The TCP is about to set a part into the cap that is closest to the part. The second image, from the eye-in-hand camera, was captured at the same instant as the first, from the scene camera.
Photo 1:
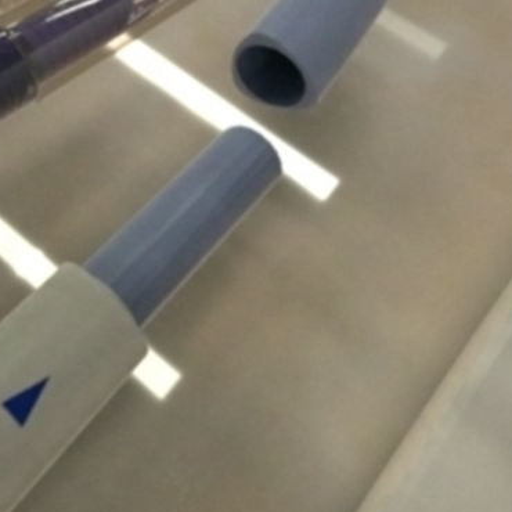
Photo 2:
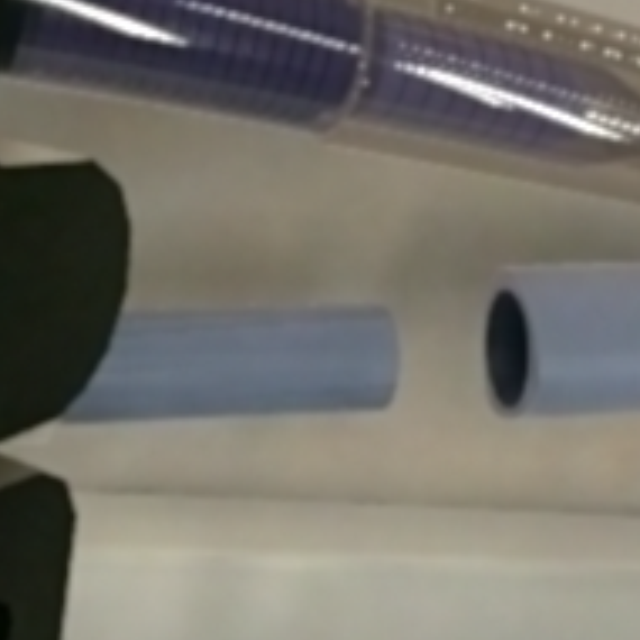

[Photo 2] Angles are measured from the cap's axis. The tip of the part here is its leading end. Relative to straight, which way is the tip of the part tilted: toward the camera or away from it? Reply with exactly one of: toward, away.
away
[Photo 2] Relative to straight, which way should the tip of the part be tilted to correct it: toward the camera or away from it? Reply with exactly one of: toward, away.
toward
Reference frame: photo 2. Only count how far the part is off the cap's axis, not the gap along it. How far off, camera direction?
4.8 mm too far from the camera.
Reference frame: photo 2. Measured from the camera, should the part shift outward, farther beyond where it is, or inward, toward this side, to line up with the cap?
Inward
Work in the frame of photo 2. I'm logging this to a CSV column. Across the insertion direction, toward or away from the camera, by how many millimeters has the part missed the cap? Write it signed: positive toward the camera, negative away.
-4.8
